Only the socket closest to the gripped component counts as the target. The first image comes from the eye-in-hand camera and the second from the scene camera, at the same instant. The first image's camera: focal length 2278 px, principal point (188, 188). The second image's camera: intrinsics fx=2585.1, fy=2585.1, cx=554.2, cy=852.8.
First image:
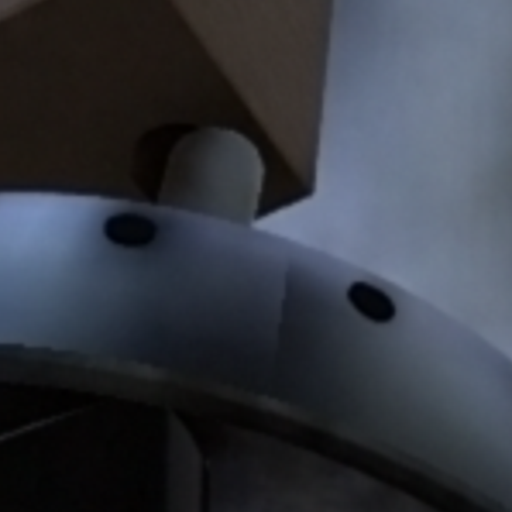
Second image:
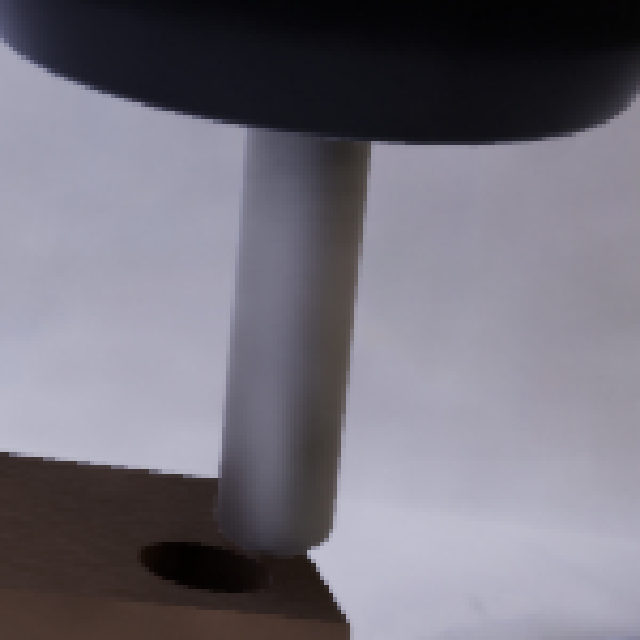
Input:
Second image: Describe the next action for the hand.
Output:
Swing the gripped component's tail end 5° to the right and 5° further from the camera, pivoting on its leading end. Shift the gripped component 4 mm to the left and 2 mm nearer to the camera. Then slide it straight in.
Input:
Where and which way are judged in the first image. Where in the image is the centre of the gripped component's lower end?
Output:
(218, 156)
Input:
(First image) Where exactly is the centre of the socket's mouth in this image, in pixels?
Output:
(181, 166)
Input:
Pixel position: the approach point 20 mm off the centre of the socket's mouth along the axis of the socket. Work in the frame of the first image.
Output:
(153, 320)
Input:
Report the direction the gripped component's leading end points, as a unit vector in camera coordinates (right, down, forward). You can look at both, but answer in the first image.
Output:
[0.16, -0.67, 0.73]
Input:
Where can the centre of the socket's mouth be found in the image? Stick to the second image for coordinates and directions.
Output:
(205, 566)
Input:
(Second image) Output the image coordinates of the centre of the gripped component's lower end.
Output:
(272, 540)
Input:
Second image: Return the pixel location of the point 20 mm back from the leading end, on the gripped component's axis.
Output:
(299, 243)
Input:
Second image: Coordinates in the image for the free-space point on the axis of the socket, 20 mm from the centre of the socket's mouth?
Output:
(258, 267)
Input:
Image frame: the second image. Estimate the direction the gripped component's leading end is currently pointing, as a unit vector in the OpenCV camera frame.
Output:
[-0.13, 0.87, 0.48]
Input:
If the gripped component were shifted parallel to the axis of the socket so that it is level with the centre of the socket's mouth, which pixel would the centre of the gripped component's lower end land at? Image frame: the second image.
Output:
(267, 570)
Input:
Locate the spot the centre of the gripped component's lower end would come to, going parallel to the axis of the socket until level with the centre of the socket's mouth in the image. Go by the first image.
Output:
(220, 141)
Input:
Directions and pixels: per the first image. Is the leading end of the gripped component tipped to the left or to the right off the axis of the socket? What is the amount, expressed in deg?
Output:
right, 3°
